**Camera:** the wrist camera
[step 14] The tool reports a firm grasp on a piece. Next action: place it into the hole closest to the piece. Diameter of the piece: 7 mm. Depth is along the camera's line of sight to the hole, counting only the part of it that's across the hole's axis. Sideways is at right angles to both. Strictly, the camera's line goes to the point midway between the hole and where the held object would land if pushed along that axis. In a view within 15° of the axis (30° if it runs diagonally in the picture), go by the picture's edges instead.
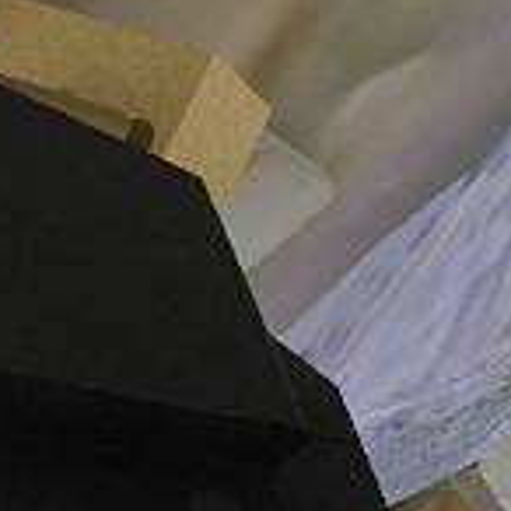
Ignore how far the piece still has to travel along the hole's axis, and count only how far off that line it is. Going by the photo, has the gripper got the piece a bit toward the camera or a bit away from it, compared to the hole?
A bit away from the camera, 2.4 mm.
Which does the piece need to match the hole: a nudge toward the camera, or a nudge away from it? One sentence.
It needs a nudge toward the camera.
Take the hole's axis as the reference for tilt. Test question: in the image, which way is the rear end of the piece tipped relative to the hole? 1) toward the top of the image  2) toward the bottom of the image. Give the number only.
2
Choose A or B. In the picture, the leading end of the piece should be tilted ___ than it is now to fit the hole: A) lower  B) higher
A
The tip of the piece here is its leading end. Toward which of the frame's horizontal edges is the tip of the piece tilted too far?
Toward the top edge
